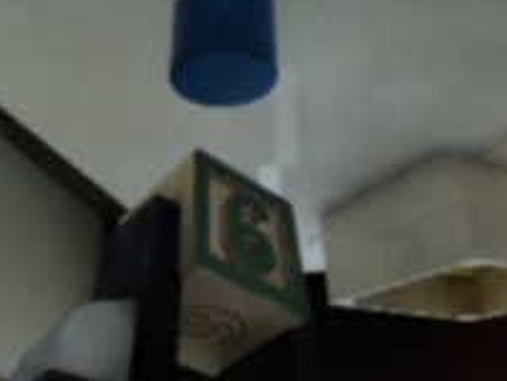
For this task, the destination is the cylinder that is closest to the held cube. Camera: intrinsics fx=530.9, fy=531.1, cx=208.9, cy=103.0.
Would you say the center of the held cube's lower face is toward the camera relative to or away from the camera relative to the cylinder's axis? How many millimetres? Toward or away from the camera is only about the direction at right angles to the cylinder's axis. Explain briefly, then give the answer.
Leading end at (204, 210), cylinder at (223, 82)
Gap along the axis ≈ 34.0 mm
Pushed straight on, it lands at (206, 92)
Its miss has a component of 10.8 px away from the camera
Scale that way ≈ 2.03 px/mm
Offset = 10.8 / 2.03 = 5.3 mm
So: 5.3 mm away

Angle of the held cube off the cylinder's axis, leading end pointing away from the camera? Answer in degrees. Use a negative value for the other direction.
21

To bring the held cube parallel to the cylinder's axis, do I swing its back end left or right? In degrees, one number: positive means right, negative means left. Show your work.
Leading end at (204, 210)
30 mm back along its center line: (205, 326)
If it were straight, that would be at (202, 344)
The difference has a component of 2.9 px right
At about 4.86 px/mm, that's 2.9 / 4.86 = 0.6 mm
Its back end leans asin(0.6 / 30) = 1° that way, so its leading end points left
So: -1

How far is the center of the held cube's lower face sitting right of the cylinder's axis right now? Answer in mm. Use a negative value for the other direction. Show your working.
Leading end at (204, 210), cylinder at (223, 82)
Gap along the axis ≈ 34.0 mm
Pushed straight on, it lands at (206, 92)
Its miss has a component of 17.0 px left
Scale that way ≈ 3.67 px/mm
Offset = 17.0 / 3.67 = 4.6 mm
So: -4.6

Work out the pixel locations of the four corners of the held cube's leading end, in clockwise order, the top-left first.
(119, 217), (195, 145), (292, 203), (212, 263)

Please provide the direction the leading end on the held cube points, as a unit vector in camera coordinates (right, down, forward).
[-0.01, -0.61, 0.79]

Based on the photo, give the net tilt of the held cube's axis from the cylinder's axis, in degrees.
21
